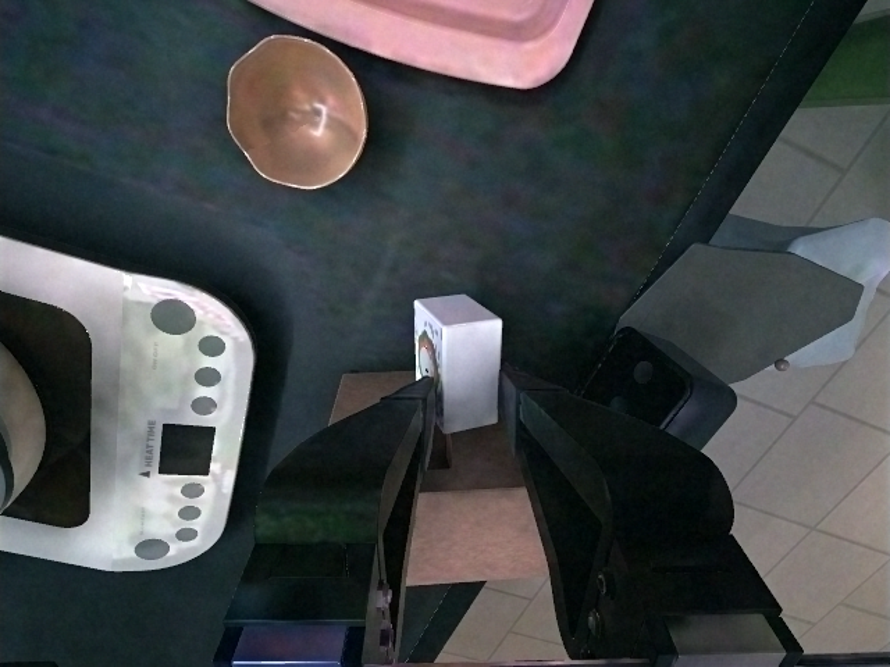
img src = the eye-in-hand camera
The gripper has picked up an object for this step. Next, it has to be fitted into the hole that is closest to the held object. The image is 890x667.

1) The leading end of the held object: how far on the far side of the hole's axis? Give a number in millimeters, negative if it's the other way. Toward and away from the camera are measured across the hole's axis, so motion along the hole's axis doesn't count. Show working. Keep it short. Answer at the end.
Leading end at (455,407), hole at (420,441)
Gap along the axis ≈ 12.1 mm
Pushed straight in, it lands at (455,436)
Its miss has a component of 4.0 px to the far side
Scale that way ≈ 1.75 px/mm
Offset = 4.0 / 1.75 = 2.3 mm
So: 2.3

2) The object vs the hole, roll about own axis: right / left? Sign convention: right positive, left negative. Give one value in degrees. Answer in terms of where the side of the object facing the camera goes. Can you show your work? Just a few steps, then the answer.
Across its leading end, its midline runs from (428,413) to (480,402)
Matched to the hole, that would run from (427,408) to (482,406)
So it's rolled about 17° right
So: 17

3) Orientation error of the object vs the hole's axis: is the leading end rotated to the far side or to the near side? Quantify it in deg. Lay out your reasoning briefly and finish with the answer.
If it were straight, the object would be seen about 56° from end-on
It's seen about 59° from end-on
Its tail end leans 59 - 56 = 3° to the far side, so its leading end points to the near side
So: Near side, 3°

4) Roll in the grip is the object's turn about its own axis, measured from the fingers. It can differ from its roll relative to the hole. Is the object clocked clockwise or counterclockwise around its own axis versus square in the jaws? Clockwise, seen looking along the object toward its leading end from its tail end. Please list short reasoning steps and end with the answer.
Across its leading end, its midline runs from (428,413) to (480,402)
Square in the fingers, that would run from (427,408) to (482,407)
So it's rolled about 20° counterclockwise
So: Counterclockwise

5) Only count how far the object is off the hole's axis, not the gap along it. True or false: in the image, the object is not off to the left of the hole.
True

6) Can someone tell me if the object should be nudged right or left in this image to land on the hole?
It should be nudged left.

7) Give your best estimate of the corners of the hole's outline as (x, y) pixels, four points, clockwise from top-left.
(391,418), (448,415), (454,468), (387,472)

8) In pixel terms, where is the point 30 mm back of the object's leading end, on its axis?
(455,327)

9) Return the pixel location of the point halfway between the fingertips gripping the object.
(465,377)

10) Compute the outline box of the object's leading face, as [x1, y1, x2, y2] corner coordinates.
[416, 384, 499, 436]

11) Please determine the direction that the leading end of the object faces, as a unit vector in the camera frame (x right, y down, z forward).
[0.00, 0.93, 0.37]

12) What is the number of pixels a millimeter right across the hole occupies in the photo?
2.8

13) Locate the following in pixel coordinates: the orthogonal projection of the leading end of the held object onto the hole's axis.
(419,412)
